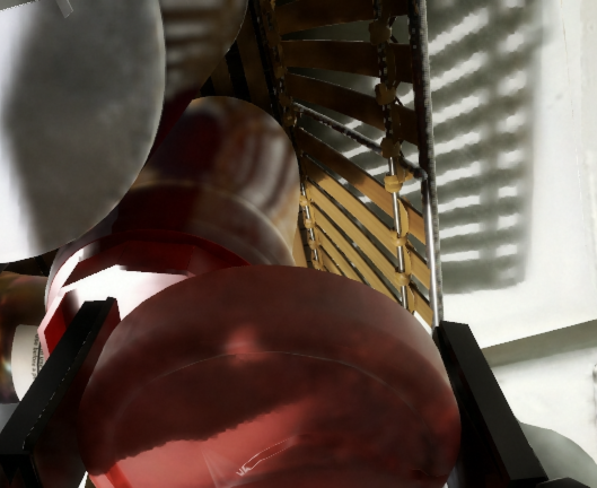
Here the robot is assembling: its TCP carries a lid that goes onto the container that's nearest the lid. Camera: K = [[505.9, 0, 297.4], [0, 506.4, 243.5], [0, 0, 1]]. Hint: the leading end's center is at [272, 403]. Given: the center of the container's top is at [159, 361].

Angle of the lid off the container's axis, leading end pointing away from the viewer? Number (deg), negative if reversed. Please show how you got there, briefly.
If it were straight, the lid would be seen about 50° from end-on
It's seen about 50° from end-on
Its tail end leans 50 - 50 = 0°
Final answer: 0

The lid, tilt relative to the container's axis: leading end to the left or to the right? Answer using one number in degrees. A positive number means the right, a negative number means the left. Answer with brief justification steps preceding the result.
Leading end at [272, 403]
10 mm back along its center line: [270, 450]
If it were straight, that would be at [269, 449]
The difference has a component of 1.5 px to the right
At about 5.71 px/mm, that's 1.5 / 5.71 = 0.3 mm
Its tail end leans asin(0.3 / 10) = 2° that way, so its leading end points to the left
Final answer: -2

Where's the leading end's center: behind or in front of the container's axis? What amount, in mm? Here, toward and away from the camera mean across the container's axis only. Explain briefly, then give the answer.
Leading end at [272, 403], container at [159, 361]
Gap along the axis ≈ 25.2 mm
Pushed straight on, it lands at [278, 316]
Its miss has a component of 65.5 px toward the viewer
Scale that way ≈ 3.07 px/mm
Offset = 65.5 / 3.07 = 21.3 mm
Final answer: 21.3 mm in front
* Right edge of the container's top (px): [273, 381]
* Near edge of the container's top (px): [171, 268]
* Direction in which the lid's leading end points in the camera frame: [-0.01, -0.54, 0.84]
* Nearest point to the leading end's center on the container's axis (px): [129, 450]
